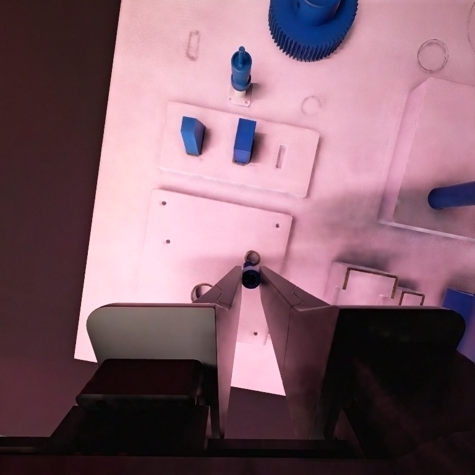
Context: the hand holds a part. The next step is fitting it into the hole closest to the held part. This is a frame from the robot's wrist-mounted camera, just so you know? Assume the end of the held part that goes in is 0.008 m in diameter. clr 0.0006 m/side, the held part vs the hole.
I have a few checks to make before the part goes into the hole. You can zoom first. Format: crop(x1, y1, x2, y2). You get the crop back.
crop(190, 210, 290, 310)
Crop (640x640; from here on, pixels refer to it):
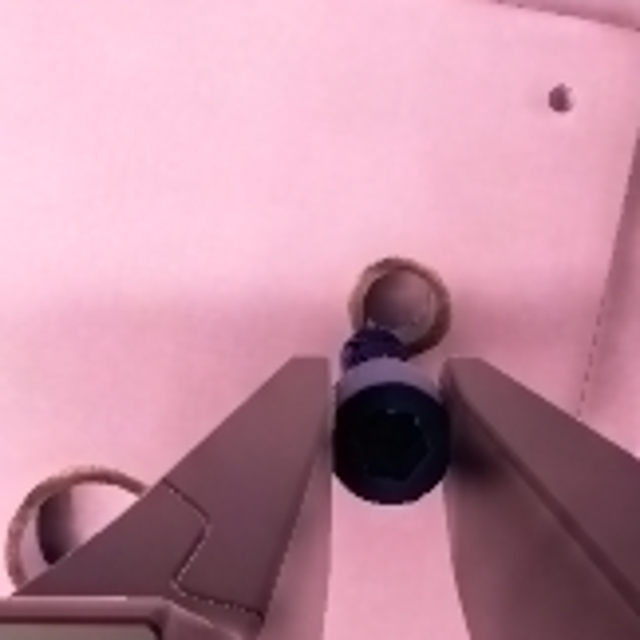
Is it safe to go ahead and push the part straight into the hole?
No. Tilt the part's tail end 3 degrees up in the image, pivoting on its leading end. Move the part 3.5 mm right and 5.8 mm up in the image. Then push it straight in.
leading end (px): (372, 358)
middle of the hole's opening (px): (400, 308)
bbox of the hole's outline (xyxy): [362, 270, 437, 345]
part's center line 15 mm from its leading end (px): (381, 399)
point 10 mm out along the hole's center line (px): (408, 324)
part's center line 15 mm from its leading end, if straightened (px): (382, 391)
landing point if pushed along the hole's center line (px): (372, 354)
